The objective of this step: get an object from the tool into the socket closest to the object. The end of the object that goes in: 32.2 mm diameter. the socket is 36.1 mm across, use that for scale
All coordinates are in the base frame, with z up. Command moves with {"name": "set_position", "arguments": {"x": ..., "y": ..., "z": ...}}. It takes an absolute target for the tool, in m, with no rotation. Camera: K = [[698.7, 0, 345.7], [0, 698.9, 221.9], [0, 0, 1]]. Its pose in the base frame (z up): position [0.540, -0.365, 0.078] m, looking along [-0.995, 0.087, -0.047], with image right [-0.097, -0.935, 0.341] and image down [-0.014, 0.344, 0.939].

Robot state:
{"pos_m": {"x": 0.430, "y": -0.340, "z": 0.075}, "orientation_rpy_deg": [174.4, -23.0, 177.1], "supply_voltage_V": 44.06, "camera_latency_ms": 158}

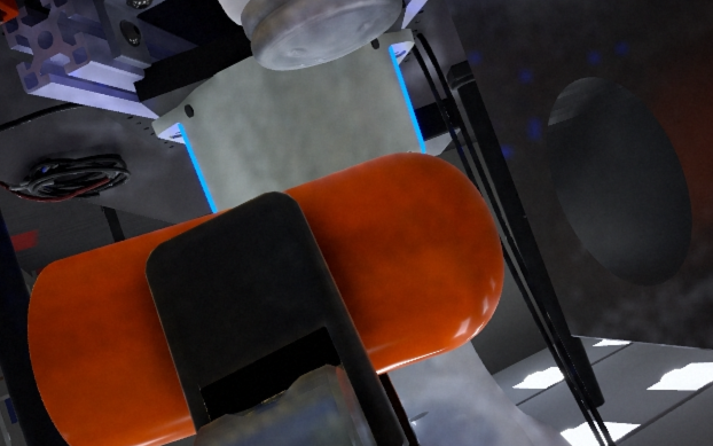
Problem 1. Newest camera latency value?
158 ms
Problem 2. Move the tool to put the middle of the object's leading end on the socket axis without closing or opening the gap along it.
{"name": "set_position", "arguments": {"x": 0.427, "y": -0.339, "z": 0.075}}
